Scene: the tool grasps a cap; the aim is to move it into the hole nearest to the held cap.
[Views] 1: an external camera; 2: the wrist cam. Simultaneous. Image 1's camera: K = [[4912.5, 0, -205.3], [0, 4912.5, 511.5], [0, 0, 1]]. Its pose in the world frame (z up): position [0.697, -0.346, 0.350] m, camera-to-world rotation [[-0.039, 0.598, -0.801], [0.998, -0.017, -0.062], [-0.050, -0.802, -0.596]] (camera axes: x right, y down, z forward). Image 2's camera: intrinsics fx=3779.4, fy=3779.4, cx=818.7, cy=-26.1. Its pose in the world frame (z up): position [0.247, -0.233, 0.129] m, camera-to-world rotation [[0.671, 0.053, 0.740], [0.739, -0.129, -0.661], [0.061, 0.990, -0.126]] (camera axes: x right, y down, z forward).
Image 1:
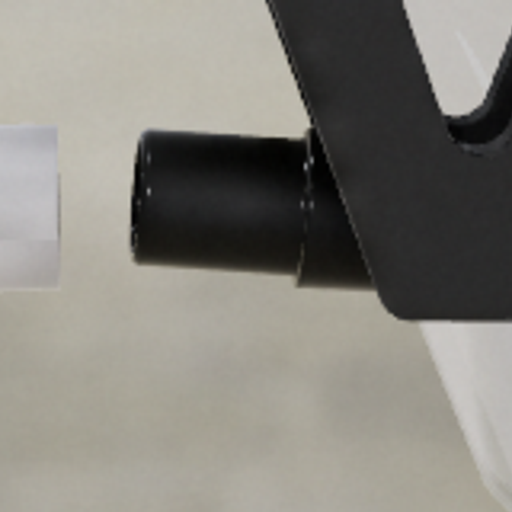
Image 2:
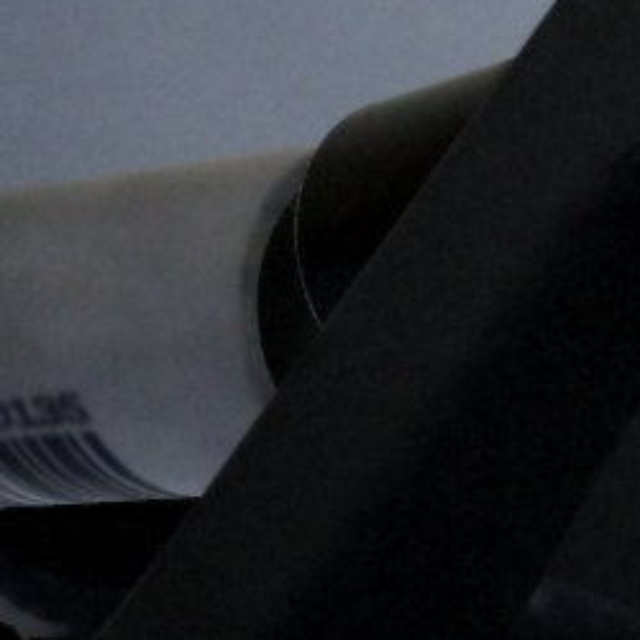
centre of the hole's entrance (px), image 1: (59, 206)
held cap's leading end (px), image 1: (135, 196)
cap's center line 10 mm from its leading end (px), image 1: (252, 204)
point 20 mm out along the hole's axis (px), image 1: (296, 201)
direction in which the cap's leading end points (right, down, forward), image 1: [-1.00, -0.07, 0.00]
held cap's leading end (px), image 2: (405, 253)
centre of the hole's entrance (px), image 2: (376, 310)
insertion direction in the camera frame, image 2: [-0.74, 0.13, 0.66]
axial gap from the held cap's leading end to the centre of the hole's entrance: 6 mm
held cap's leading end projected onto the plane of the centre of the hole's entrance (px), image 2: (296, 266)
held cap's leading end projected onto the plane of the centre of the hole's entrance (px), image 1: (59, 198)
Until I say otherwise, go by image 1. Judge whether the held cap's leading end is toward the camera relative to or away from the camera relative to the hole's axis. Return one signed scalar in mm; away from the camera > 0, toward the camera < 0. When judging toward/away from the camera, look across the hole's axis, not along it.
4
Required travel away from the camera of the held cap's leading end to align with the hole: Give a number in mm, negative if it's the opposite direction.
-4
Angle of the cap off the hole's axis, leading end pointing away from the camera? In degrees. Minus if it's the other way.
-3
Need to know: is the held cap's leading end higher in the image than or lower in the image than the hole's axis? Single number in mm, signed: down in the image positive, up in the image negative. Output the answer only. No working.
-1
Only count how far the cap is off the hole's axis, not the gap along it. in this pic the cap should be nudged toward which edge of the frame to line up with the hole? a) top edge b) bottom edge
b
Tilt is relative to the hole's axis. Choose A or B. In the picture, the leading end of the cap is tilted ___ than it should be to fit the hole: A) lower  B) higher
B
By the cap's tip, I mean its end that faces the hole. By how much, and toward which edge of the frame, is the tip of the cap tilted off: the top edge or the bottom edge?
5° toward the top edge
